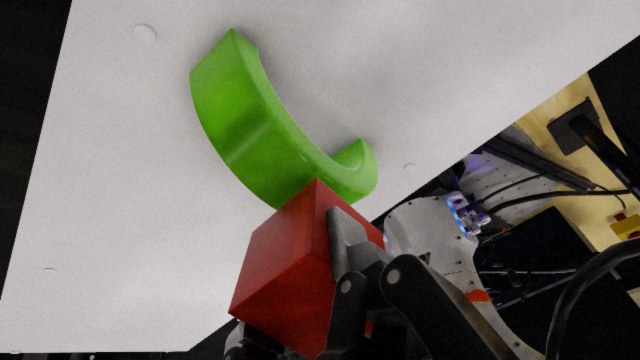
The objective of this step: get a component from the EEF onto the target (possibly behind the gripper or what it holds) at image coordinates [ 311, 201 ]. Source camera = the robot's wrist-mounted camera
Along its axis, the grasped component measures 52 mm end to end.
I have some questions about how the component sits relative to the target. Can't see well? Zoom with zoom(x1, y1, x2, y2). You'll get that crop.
zoom(170, 110, 420, 360)
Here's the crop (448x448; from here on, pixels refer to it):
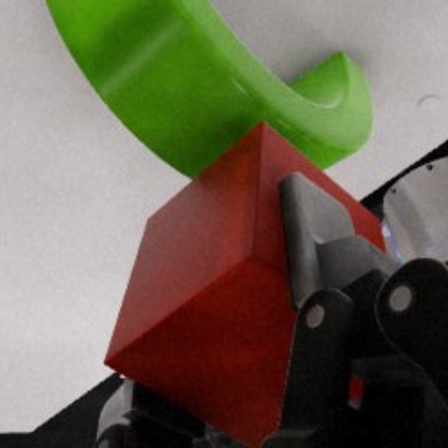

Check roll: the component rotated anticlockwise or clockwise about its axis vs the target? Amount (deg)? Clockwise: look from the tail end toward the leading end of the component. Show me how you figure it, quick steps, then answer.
Across its leading end, its midline runs from (201, 171) to (319, 261)
Matched to the target, that would run from (205, 168) to (315, 264)
So it's rolled about 4° anticlockwise
Answer: 4° anticlockwise

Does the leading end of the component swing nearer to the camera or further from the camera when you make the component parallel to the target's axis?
nearer

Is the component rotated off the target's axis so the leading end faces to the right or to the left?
right

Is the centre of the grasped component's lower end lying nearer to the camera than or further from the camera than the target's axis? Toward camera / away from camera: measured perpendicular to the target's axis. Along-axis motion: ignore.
further

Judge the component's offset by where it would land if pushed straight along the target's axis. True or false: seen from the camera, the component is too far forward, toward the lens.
False

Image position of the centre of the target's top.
(253, 163)

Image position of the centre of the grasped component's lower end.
(263, 219)

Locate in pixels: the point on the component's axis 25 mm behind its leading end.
(261, 280)

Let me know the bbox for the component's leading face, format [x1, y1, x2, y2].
[146, 118, 381, 299]

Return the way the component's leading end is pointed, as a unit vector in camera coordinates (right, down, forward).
[0.02, -0.53, 0.85]

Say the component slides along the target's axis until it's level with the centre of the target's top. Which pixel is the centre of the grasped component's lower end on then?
(254, 166)

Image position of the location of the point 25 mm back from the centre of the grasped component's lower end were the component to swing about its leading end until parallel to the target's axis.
(277, 297)

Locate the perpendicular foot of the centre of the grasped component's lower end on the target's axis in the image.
(263, 215)

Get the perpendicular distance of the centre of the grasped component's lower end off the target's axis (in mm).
2.1
